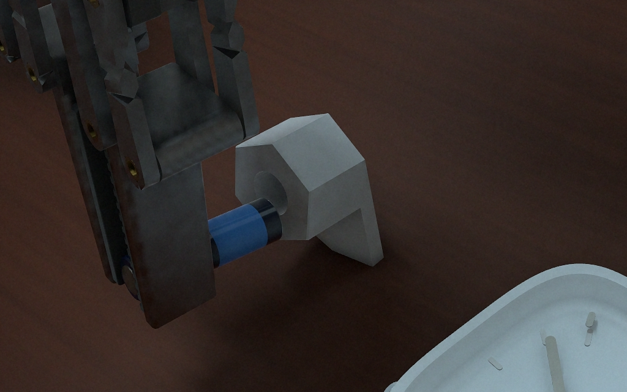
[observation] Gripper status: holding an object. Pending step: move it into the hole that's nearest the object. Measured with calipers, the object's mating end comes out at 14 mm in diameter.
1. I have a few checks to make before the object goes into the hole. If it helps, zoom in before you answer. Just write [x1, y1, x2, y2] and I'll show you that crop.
[160, 100, 380, 320]
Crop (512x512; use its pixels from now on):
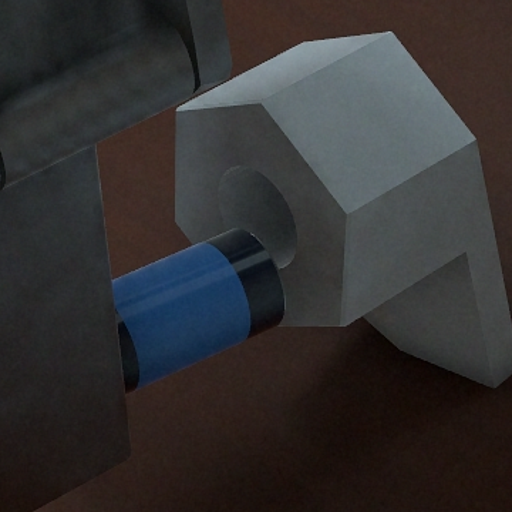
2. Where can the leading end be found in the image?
(266, 272)
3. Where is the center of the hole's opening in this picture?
(257, 217)
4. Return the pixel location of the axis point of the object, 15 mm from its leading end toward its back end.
(171, 314)
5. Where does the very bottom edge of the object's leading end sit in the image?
(286, 317)
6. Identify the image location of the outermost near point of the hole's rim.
(285, 200)
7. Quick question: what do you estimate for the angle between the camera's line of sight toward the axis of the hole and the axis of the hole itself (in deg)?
54.6
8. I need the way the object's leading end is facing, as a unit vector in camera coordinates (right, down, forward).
[0.80, -0.35, 0.48]
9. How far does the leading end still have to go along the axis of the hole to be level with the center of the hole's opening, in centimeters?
0.8 cm
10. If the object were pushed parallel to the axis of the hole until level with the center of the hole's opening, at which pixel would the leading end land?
(308, 247)
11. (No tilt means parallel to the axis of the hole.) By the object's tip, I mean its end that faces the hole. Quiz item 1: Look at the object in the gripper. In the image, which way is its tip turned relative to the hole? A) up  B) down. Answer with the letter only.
B
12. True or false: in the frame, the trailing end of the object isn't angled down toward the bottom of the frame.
True
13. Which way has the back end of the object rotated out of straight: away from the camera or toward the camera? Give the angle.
Away from the camera, 8.2°
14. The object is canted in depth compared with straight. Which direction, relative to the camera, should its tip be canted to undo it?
Away from the camera
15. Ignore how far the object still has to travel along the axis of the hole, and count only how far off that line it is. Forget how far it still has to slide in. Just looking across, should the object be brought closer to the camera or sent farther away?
farther away
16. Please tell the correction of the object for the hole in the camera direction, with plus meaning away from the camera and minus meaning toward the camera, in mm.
+7 mm
